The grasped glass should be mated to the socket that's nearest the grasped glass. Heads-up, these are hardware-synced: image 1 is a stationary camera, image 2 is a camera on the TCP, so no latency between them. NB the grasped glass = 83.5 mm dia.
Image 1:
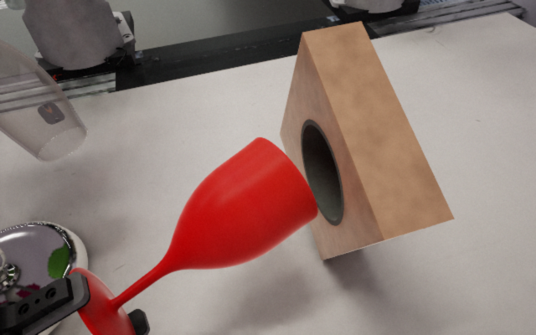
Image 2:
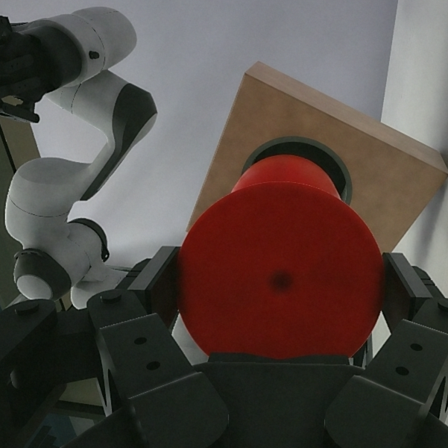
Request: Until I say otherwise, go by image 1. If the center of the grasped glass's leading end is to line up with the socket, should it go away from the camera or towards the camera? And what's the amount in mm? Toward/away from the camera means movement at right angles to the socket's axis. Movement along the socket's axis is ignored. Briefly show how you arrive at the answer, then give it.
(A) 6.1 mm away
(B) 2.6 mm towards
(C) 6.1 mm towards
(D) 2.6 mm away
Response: Image 1: leading end at (284, 178), socket at (319, 172)
Image 2: leading end at (285, 209), socket at (295, 190)
Let g be the gap along the axis, d the offset away from image 1's camera, and s the offset downward in image 1
s ≈ -2.8 mm
In image 1 it looks 30.0 mm out along the axis: 0.96 g + 0.29 d = 30.0
In image 2 it looks -3.5 mm across the axis (right is positive): 0.9 d + 0.43 s = -3.5
Solving: g = 32.0 mm, d = -2.6 mm
Answer: D

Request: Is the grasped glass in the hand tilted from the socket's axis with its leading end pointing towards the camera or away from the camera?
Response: away

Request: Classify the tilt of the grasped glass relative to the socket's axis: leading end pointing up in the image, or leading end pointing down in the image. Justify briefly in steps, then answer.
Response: Leading end at (284, 178)
50 mm back along its center line: (236, 214)
If it were straight, that would be at (226, 193)
The difference has a component of 22.1 px down in the image
At about 1.23 px/mm, that's 22.1 / 1.23 = 18.0 mm
Its tail end leans asin(18.0 / 50) = 21° that way, so its leading end points up in the image
Answer: up
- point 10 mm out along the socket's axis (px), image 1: (308, 175)
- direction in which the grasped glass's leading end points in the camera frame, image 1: [0.78, -0.56, 0.28]
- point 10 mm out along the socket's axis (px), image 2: (293, 195)
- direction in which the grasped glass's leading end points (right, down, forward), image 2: [-0.02, -0.16, 0.99]
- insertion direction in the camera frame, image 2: [0.13, -0.50, 0.86]
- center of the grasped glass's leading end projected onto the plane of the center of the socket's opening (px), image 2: (291, 190)
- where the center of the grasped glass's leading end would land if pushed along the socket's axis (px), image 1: (319, 169)
